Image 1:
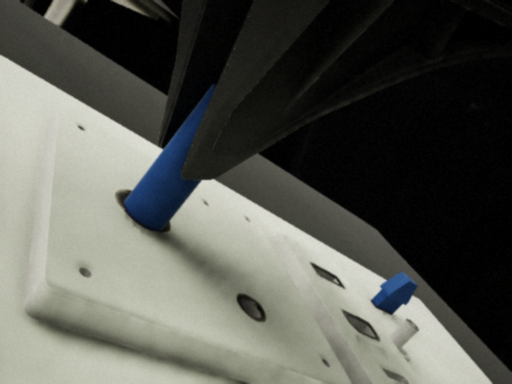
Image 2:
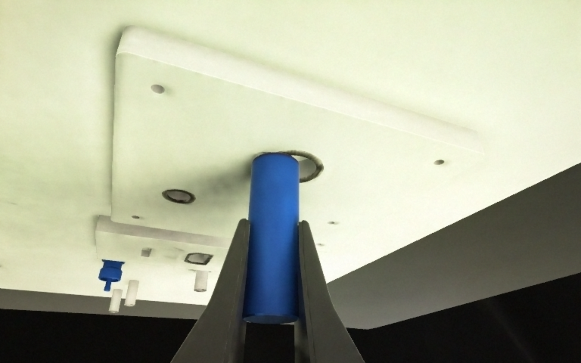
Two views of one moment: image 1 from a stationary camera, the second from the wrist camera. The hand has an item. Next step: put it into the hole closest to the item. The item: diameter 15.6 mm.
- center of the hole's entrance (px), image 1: (144, 210)
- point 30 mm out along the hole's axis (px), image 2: (290, 253)
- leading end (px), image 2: (275, 164)
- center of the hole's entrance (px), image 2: (291, 168)
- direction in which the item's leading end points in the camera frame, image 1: [-0.62, 0.75, 0.22]
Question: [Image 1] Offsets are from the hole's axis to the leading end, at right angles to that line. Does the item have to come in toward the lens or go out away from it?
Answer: out
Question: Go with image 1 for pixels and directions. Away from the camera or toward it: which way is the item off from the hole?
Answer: toward
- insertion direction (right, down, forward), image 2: [0.01, -0.88, 0.48]
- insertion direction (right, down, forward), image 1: [-0.62, 0.75, 0.22]
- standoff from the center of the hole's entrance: 0.8 mm
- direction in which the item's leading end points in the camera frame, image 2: [0.01, -0.88, 0.47]
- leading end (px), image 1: (143, 216)
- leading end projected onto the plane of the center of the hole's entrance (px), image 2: (275, 162)
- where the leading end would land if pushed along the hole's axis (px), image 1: (141, 218)
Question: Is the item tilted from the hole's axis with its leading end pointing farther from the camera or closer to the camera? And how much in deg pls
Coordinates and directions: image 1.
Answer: 0 degrees
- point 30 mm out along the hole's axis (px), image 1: (195, 143)
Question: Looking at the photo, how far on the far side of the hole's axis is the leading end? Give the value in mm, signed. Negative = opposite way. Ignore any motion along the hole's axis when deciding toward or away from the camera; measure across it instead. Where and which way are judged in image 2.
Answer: -4.2
